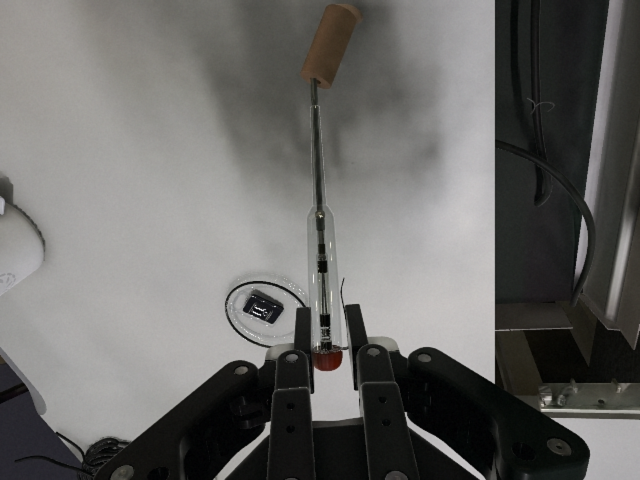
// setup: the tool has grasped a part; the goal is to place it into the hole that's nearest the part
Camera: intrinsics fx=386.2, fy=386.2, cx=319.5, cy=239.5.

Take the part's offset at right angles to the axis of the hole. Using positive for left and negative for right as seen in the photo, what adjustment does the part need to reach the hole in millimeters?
-1.3 mm
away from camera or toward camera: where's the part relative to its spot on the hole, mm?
toward camera, 8.6 mm
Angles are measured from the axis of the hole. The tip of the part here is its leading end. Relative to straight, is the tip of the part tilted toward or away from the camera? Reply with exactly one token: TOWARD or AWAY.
AWAY
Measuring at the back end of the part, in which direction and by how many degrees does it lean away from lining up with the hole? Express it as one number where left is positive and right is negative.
-24°
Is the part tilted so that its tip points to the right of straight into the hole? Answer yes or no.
no
